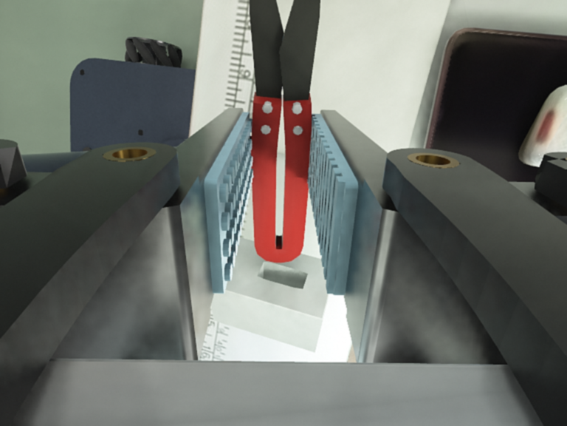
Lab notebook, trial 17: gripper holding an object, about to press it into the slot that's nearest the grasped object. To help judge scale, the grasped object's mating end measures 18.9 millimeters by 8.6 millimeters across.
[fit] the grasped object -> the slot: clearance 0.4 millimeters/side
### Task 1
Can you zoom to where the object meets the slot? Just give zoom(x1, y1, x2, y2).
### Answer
zoom(130, 60, 390, 320)
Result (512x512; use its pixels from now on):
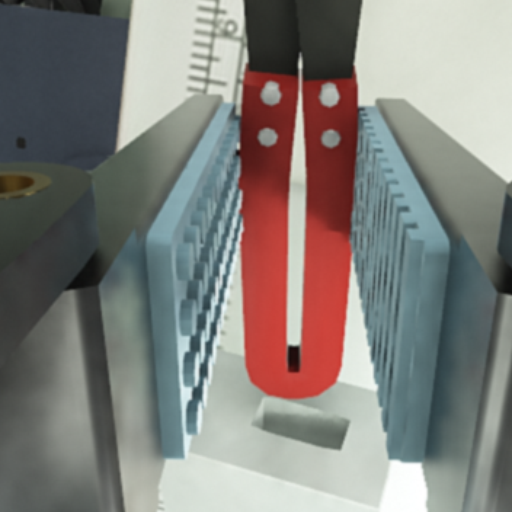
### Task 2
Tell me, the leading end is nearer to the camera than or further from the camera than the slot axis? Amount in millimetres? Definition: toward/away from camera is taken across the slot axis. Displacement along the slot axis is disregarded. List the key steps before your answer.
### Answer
Leading end at [292, 385], slot at [301, 422]
Gap along the axis ≈ 7.7 mm
Pushed straight in, it lands at [291, 409]
Its miss has a component of 12.7 px further from the camera
Scale that way ≈ 3.65 px/mm
Offset = 12.7 / 3.65 = 3.5 mm
=> 3.5 mm further
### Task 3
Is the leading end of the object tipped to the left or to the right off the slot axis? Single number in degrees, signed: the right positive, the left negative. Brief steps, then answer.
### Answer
Leading end at [292, 385]
50 mm back along its center line: [298, 176]
If it were straight, that would be at [308, 177]
The difference has a component of 10.2 px to the left
At about 6.2 px/mm, that's 10.2 / 6.2 = 1.6 mm
Its back end leans asin(1.6 / 50) = 2° that way, so its leading end points to the right
=> 2
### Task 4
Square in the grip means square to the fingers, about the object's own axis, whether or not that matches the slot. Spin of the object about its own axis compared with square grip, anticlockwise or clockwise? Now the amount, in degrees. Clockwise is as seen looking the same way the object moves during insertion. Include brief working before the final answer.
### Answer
Across its leading end, its midline runs from [266, 384] to [318, 385]
Square in the fingers, that would run from [266, 384] to [318, 385]
So it's rolled about 0°
=> 0°
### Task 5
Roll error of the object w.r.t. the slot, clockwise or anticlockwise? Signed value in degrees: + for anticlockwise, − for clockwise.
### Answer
17
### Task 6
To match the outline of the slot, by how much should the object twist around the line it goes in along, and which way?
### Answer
Clockwise, 17°.
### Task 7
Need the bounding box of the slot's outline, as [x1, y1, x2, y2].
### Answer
[249, 394, 351, 452]
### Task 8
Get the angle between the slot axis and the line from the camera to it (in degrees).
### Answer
39
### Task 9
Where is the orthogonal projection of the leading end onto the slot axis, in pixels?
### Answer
[303, 398]
